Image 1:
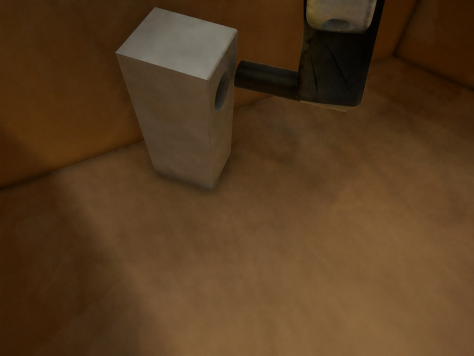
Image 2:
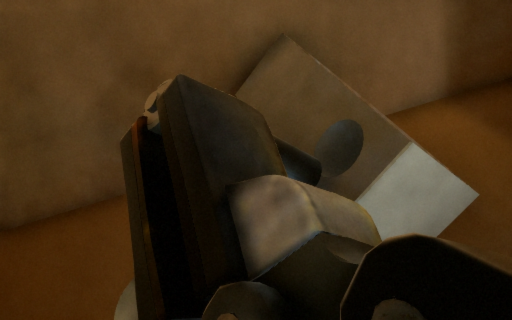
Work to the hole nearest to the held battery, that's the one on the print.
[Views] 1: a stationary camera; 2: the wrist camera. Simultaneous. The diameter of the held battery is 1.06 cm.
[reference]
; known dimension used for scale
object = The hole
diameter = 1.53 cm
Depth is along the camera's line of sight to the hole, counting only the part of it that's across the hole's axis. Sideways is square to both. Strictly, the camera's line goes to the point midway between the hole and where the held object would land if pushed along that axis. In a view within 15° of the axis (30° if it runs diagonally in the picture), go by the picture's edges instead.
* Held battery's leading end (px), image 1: (237, 73)
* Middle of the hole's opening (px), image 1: (222, 91)
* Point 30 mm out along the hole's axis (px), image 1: (300, 114)
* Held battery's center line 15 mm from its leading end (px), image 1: (275, 81)
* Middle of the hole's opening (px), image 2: (337, 147)
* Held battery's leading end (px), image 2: (306, 177)
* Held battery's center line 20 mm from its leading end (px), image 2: (246, 147)
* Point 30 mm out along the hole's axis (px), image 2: (245, 88)
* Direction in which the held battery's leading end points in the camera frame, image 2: [0.71, 0.34, 0.62]
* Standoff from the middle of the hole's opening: 2.4 mm
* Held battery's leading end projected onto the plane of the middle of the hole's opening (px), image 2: (312, 180)
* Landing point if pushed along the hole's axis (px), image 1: (231, 71)

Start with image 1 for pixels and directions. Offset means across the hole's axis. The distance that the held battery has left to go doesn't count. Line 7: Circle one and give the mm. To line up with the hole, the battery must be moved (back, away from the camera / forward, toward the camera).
Forward, toward the camera, 6.5 mm

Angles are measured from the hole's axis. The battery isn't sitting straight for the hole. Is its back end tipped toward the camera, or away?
Toward

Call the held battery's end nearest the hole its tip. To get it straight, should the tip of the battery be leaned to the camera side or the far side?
Lean it 3° to the camera side.

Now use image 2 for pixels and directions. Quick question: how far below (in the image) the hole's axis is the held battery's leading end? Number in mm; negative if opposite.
10.0

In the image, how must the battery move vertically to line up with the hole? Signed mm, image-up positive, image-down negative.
+10.0 mm
